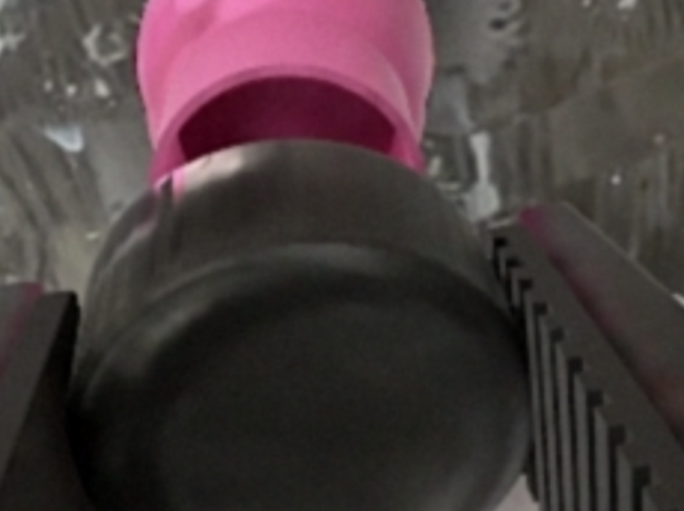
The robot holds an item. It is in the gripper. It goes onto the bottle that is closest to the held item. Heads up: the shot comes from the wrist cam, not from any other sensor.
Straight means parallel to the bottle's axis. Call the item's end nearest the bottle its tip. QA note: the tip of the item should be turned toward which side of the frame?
Right
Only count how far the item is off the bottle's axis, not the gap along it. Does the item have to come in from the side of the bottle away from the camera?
Yes
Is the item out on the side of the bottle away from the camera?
Yes
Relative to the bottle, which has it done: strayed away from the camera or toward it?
away
